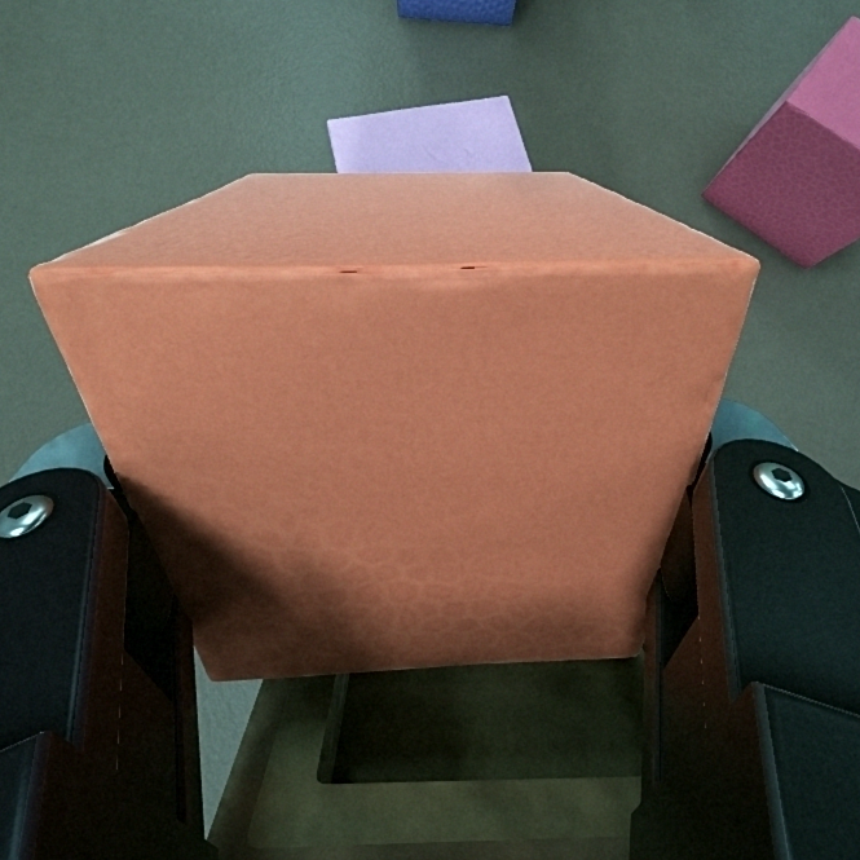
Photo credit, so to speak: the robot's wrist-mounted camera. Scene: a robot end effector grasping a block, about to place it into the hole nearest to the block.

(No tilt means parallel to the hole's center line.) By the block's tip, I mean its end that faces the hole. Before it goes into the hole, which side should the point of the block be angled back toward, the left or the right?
It should be angled back toward the left.
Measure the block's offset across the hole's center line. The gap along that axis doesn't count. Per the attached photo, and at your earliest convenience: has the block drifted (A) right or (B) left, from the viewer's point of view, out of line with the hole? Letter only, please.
B
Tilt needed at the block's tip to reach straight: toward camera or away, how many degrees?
Toward, 12°
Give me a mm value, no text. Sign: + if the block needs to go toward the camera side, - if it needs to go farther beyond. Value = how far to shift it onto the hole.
1.3
